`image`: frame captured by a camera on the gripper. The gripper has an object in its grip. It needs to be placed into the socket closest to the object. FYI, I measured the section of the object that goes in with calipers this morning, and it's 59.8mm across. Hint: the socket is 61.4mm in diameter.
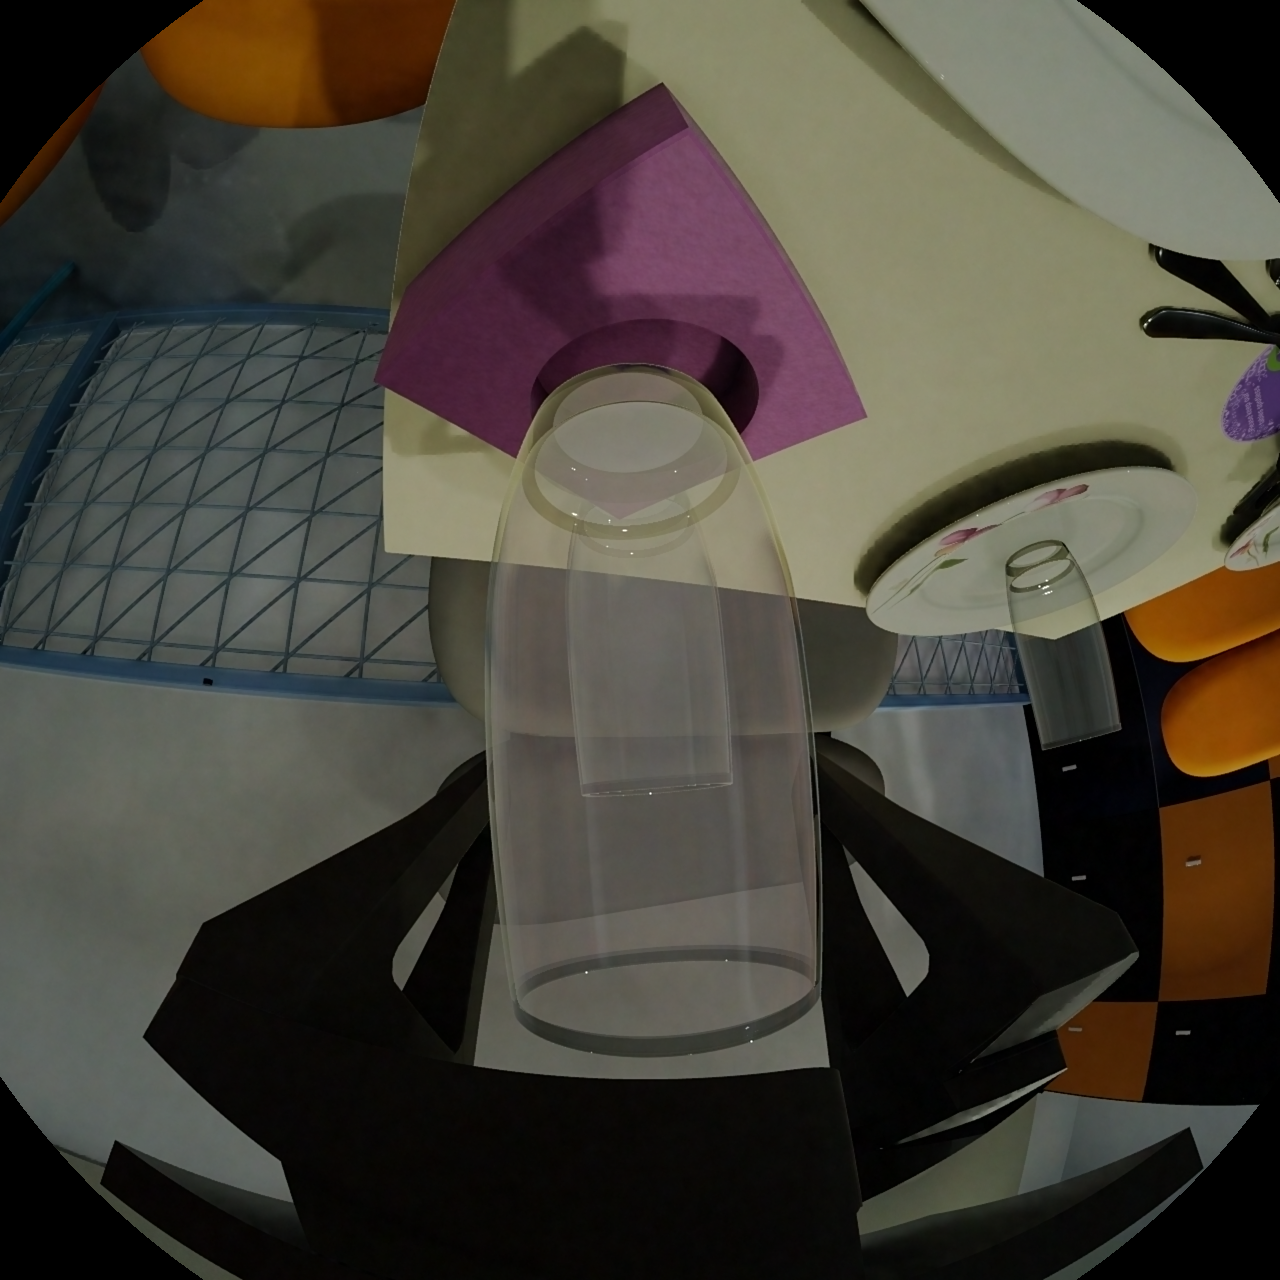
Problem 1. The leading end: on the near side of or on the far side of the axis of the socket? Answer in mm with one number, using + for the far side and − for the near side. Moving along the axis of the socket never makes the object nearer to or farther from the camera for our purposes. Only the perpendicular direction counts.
3.2
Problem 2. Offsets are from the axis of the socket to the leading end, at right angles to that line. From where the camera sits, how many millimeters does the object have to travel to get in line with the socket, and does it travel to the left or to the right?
5.1 mm, to the right
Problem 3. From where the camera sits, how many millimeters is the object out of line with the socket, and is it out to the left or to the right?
5.1 mm, to the left
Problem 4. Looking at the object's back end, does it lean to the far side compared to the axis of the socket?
no
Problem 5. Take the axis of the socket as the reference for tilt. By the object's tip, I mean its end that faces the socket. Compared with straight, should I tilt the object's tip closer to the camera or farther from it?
Closer to the camera.
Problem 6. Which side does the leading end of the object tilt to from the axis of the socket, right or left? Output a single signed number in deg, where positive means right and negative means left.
0.5
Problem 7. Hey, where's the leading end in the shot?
(628, 427)
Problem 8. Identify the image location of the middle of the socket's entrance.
(645, 407)
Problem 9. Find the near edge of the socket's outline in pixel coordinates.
(638, 319)
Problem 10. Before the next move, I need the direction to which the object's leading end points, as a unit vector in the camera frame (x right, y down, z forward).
[-0.06, -0.94, 0.34]
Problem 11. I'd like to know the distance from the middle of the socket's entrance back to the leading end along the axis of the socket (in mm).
3.9
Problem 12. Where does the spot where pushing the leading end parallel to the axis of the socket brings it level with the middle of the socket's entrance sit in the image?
(627, 417)
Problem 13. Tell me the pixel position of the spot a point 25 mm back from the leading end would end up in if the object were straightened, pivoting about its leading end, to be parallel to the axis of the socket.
(634, 503)
